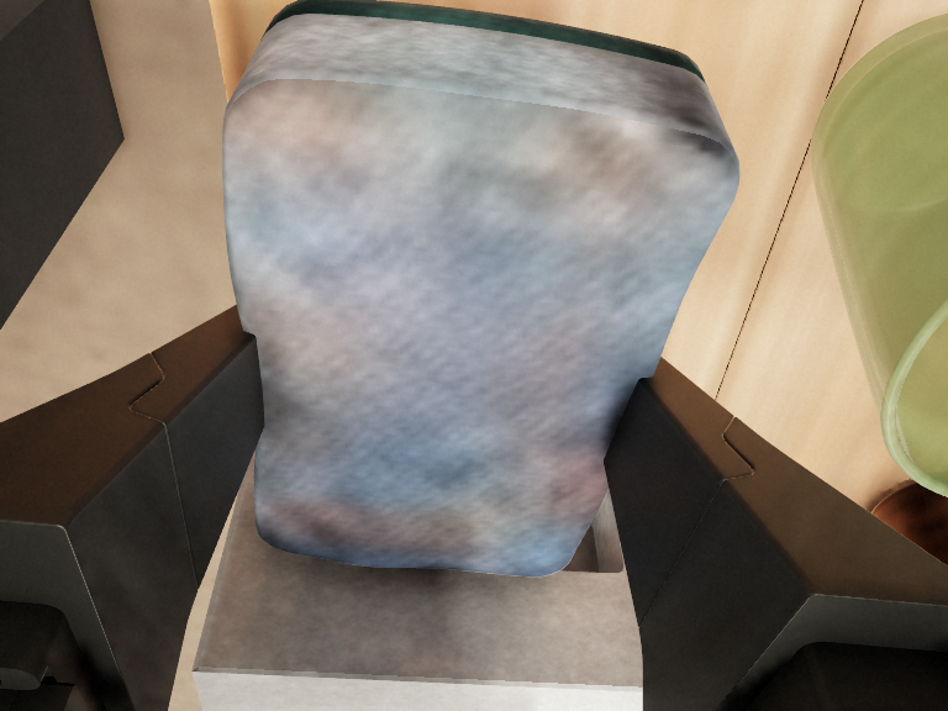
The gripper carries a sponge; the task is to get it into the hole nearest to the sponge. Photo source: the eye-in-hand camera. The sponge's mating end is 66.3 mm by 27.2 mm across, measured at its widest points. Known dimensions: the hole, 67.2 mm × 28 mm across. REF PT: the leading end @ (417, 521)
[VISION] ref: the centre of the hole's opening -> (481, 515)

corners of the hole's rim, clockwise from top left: (348, 460), (609, 478), (625, 575), (334, 558)
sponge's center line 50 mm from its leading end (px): (441, 367)
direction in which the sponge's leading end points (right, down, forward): [-0.14, 0.70, 0.70]
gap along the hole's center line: 7.9 mm
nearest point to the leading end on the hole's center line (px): (485, 496)
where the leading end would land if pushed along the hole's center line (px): (415, 540)
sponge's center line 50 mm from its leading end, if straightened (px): (436, 363)
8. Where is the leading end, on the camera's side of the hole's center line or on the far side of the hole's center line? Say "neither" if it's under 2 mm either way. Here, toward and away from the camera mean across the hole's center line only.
camera's side
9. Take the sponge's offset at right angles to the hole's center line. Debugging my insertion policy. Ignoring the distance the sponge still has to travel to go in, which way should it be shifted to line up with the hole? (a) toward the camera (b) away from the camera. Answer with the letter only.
b
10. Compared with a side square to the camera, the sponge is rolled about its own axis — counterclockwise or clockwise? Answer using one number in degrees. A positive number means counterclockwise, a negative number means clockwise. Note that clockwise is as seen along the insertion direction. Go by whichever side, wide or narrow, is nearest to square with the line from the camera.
3.7
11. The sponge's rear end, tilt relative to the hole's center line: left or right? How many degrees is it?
right, 1.2°
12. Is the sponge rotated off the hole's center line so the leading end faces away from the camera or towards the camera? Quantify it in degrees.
away, 0.9°
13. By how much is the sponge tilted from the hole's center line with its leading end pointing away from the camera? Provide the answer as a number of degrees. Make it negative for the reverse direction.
0.9
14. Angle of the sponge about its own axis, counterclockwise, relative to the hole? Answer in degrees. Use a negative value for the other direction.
-1.4
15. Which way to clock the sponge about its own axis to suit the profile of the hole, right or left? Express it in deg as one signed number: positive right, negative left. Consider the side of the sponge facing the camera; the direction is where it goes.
1.4
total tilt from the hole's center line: 1.5°
